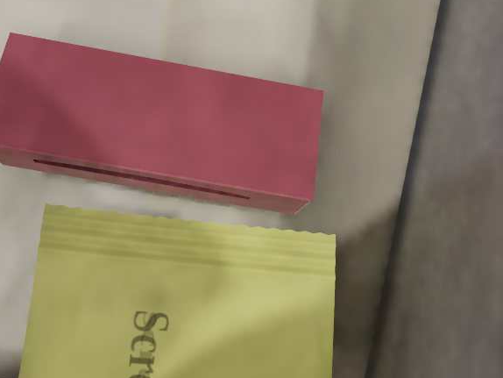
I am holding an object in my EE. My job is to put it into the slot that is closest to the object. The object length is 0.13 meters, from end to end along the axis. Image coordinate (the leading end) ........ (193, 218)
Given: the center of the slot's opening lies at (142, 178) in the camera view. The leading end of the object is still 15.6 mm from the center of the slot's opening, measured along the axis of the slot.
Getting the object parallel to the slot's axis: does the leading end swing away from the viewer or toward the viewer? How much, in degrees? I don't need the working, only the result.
9° away

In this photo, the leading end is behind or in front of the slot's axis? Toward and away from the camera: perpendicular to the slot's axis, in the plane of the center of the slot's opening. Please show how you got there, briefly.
Leading end at (193, 218), slot at (142, 178)
Gap along the axis ≈ 15.6 mm
Pushed straight in, it lands at (206, 145)
Its miss has a component of 44.1 px toward the viewer
Scale that way ≈ 1.23 px/mm
Offset = 44.1 / 1.23 = 35.9 mm
So: in front

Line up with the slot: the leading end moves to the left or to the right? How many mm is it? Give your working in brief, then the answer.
Leading end at (193, 218), slot at (142, 178)
Gap along the axis ≈ 15.6 mm
Pushed straight in, it lands at (206, 145)
Its miss has a component of 55.1 px to the right
Scale that way ≈ 4.12 px/mm
Offset = 55.1 / 4.12 = 13.4 mm
So: 13.4 mm left

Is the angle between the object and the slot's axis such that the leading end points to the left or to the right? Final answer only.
left

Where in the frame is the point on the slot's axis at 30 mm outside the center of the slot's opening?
(119, 287)

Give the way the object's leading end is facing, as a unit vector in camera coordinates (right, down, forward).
[0.10, -0.99, 0.13]

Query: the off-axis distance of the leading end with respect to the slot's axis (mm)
38.4
